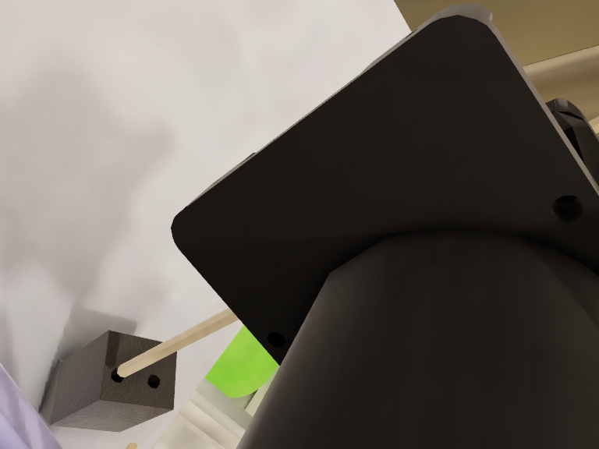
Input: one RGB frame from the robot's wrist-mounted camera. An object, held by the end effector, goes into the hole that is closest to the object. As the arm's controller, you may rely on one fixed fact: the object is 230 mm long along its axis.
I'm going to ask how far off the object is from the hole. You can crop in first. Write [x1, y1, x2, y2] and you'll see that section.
[70, 330, 170, 430]
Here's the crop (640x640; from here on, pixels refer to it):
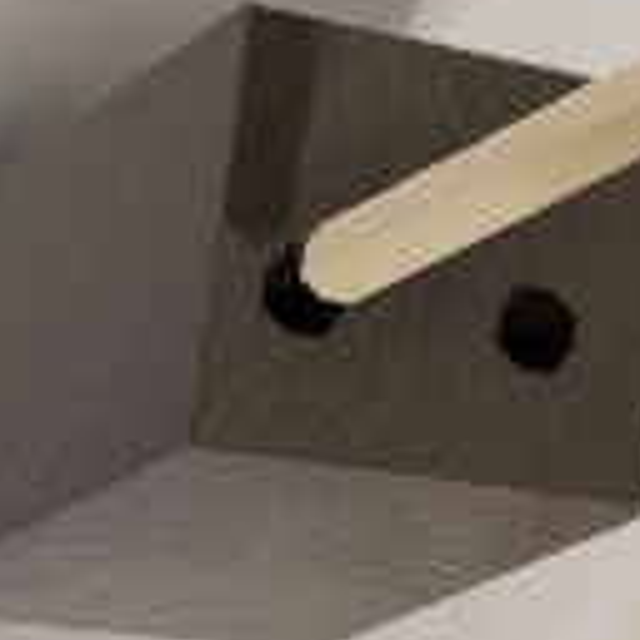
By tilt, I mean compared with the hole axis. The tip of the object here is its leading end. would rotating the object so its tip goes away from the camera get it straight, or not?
yes
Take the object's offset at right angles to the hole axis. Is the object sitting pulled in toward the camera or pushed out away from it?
Pulled in toward the camera, 5.2 mm.
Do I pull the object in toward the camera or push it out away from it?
Push it out away from the camera, 5.2 mm.
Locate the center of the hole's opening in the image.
(306, 290)
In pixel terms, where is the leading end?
(329, 267)
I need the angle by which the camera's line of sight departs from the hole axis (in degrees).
30°
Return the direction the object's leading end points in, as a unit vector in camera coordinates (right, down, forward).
[-0.73, 0.44, 0.52]
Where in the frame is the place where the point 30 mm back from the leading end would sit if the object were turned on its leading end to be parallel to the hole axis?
(536, 153)
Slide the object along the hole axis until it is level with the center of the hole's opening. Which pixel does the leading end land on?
(247, 312)
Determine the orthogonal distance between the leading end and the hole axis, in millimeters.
5.2 mm
